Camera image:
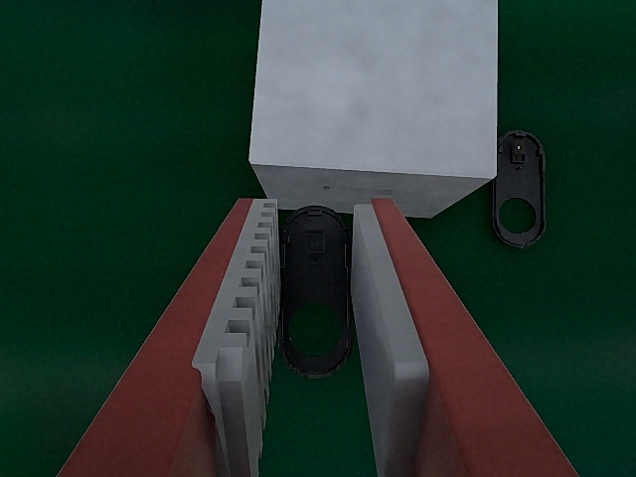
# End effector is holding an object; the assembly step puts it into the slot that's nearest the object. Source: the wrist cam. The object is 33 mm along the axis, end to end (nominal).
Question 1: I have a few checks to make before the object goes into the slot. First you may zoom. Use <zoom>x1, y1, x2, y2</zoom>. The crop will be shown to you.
<zoom>150, 137, 490, 477</zoom>
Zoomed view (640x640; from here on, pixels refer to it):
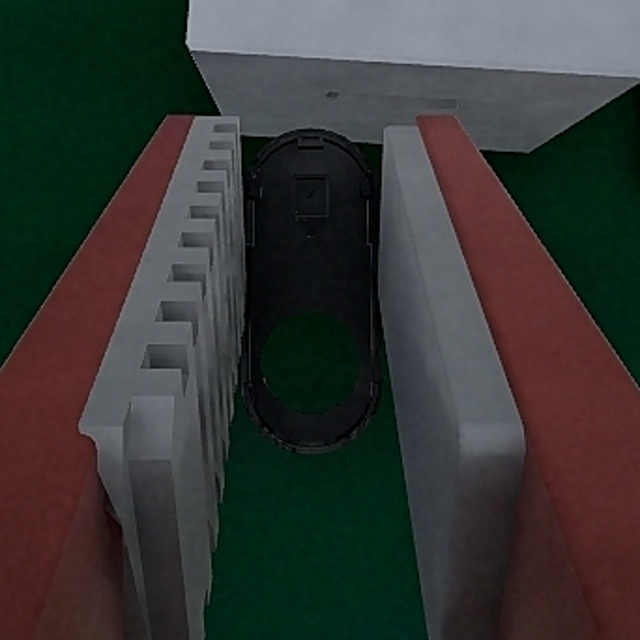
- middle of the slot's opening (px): (391, 101)
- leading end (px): (310, 128)
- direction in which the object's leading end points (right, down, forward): [0.00, -0.99, 0.10]
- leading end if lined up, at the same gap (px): (388, 146)
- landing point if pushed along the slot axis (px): (313, 78)
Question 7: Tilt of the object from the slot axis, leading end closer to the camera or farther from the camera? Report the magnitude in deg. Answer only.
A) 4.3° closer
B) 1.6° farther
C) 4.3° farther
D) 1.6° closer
D
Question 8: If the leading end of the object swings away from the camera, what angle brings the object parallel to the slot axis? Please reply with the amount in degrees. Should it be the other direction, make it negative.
+1.6
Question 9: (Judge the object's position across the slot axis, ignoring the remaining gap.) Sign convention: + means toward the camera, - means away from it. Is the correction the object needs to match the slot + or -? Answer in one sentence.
The correction is -.
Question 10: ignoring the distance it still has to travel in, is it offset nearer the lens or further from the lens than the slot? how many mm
nearer the lens, 8.0 mm
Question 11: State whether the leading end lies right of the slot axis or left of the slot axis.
left
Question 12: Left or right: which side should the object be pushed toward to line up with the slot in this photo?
right
